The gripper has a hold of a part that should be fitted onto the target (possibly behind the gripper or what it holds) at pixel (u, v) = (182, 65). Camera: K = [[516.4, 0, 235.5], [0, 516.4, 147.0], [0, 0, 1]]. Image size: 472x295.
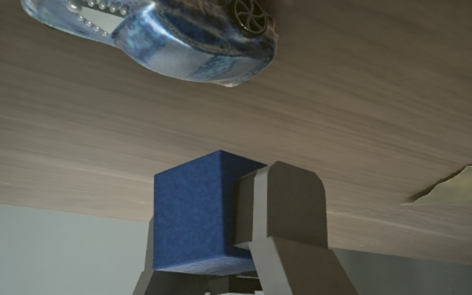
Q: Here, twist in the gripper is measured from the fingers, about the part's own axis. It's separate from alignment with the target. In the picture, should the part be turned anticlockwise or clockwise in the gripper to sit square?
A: anticlockwise
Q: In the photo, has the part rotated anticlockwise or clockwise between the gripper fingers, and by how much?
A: It has rotated 9° clockwise between the fingers.
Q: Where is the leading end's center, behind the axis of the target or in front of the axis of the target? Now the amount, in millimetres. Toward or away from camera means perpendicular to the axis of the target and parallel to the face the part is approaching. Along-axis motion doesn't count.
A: 3.5 mm in front
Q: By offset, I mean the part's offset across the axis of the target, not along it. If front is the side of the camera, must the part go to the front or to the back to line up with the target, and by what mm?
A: To the back, 3.5 mm.
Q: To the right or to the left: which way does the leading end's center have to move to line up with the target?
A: left
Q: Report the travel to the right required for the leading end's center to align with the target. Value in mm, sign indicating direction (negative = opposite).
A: -10.2
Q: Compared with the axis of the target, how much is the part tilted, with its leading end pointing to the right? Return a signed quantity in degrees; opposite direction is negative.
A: -1
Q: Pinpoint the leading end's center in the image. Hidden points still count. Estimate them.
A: (219, 171)
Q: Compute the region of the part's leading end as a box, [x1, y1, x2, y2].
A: [152, 148, 286, 190]
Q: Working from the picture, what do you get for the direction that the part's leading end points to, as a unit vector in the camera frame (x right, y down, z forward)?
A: [-0.05, -0.93, 0.35]
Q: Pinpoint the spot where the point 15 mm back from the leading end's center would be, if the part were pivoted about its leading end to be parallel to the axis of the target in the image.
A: (221, 227)
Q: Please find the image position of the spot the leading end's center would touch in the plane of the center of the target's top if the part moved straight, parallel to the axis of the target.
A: (217, 59)
